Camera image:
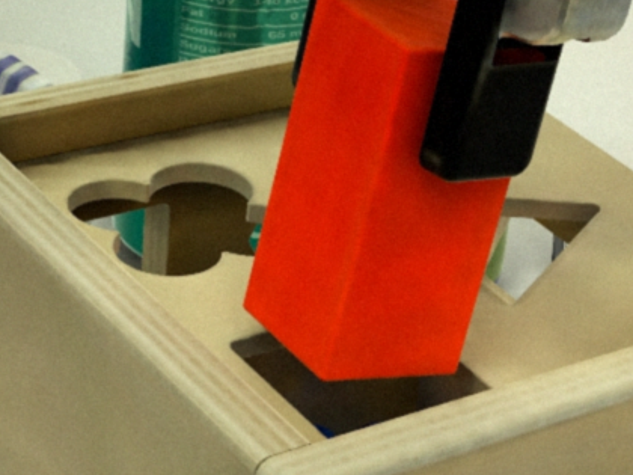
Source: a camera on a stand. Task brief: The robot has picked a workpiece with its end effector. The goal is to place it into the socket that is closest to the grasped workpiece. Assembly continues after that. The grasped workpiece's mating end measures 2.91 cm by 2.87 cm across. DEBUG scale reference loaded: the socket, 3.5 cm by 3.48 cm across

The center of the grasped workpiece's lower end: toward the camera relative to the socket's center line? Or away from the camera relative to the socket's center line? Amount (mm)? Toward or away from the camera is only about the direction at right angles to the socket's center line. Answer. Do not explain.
Away, 2.0 mm
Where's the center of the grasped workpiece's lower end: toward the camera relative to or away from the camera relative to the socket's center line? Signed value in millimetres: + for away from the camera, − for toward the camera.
2.0
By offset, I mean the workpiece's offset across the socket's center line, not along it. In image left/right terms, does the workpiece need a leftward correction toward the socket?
No
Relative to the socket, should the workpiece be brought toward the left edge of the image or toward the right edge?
It should be brought toward the right edge.
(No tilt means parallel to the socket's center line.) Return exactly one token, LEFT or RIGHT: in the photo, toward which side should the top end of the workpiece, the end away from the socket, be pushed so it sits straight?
LEFT
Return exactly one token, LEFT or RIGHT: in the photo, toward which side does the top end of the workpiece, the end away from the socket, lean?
RIGHT
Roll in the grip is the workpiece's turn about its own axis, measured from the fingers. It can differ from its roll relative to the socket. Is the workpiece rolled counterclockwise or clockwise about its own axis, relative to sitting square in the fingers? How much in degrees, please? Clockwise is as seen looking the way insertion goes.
Clockwise, 10°
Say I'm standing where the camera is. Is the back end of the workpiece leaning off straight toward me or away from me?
Away
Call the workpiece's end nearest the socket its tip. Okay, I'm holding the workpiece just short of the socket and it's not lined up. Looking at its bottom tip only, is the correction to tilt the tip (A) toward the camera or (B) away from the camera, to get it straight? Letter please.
B
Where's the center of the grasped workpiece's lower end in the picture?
[348, 342]
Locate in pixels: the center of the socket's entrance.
[361, 368]
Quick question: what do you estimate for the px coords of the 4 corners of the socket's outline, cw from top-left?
[225, 344], [386, 300], [498, 393], [333, 444]
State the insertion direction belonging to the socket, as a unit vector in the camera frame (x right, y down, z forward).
[-0.11, 0.84, 0.53]
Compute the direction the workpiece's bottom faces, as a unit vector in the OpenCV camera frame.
[-0.25, 0.89, 0.39]
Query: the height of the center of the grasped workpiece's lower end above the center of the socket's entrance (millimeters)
3.9 mm
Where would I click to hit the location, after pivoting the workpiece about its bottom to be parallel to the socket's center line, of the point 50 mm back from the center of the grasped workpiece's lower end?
[375, 85]
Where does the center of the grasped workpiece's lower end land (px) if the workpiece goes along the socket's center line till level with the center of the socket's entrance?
[346, 360]
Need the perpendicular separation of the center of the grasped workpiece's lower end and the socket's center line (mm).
3.5 mm
